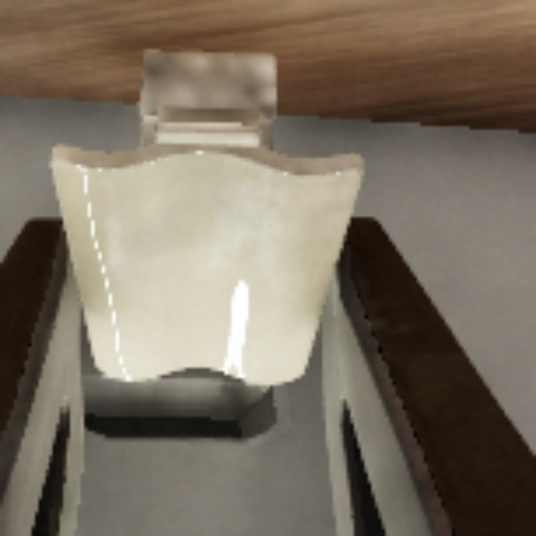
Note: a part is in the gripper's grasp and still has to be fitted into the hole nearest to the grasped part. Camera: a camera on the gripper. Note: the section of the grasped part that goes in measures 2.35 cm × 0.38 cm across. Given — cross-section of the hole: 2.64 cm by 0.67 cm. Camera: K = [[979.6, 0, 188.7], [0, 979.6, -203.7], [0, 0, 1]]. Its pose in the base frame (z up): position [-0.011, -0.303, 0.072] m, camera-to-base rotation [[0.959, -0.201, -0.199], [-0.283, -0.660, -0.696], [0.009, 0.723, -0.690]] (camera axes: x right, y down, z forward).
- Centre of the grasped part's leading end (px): (199, 368)
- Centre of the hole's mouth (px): (175, 407)
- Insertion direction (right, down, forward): [-0.17, 0.68, 0.71]
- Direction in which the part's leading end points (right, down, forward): [0.00, 0.71, 0.71]
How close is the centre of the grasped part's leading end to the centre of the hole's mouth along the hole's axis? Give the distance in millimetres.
Unclear from nearly end-on: about 8 to 24 mm. A side view would settle it.
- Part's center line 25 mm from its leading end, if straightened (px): (244, 300)
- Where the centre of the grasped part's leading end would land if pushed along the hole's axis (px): (173, 408)
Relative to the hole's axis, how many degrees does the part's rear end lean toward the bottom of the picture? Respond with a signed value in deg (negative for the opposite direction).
-1
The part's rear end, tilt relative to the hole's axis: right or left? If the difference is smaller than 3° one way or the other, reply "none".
Left
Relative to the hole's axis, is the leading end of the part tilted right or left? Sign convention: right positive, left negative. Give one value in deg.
9
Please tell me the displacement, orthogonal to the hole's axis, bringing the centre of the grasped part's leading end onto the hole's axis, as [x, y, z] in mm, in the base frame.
[0.2, -0.1, 0.0]
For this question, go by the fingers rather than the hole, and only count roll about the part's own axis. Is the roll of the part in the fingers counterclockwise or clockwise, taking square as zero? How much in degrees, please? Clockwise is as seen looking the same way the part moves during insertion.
2° clockwise
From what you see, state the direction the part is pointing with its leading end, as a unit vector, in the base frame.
[-0.29, -0.96, 0.02]
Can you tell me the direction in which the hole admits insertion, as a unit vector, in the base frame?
[-0.44, -0.90, 0.00]
